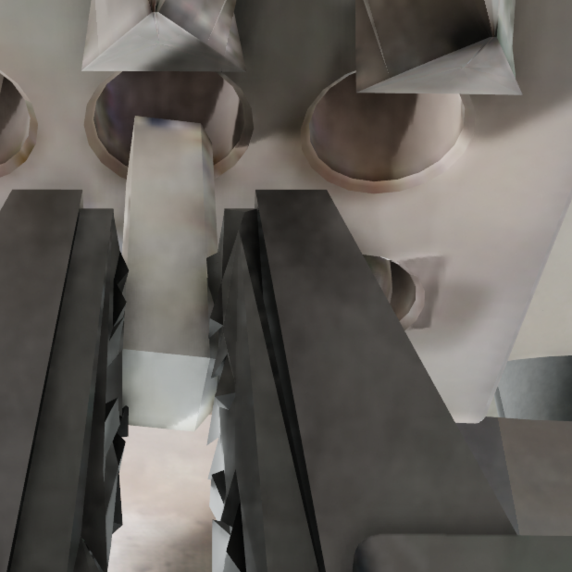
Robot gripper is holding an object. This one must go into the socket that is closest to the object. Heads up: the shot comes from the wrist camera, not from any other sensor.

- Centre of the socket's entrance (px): [168, 127]
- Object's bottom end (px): [169, 154]
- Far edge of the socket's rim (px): [165, 183]
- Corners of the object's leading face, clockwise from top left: [134, 115], [213, 124], [201, 191], [126, 182]
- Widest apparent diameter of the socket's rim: 152 px
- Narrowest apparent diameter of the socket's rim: 119 px
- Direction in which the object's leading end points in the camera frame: [0.02, -0.64, 0.77]
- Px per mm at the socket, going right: 12.8
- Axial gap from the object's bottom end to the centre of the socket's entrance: 2.6 mm
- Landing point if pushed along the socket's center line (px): [170, 132]
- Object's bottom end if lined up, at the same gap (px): [167, 149]
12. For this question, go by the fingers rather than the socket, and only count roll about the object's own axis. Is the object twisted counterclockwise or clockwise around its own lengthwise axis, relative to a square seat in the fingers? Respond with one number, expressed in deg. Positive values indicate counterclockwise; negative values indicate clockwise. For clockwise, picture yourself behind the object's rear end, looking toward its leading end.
-7
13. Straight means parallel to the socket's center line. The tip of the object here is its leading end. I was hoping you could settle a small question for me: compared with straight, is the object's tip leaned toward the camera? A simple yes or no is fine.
No
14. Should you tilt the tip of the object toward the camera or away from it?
toward
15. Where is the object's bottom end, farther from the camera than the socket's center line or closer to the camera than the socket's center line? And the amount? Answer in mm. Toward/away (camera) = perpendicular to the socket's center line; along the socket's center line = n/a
0.5 mm farther
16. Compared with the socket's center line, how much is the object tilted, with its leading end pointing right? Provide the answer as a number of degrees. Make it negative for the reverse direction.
-1
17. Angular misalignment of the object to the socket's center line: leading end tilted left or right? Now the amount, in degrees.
1 degree left
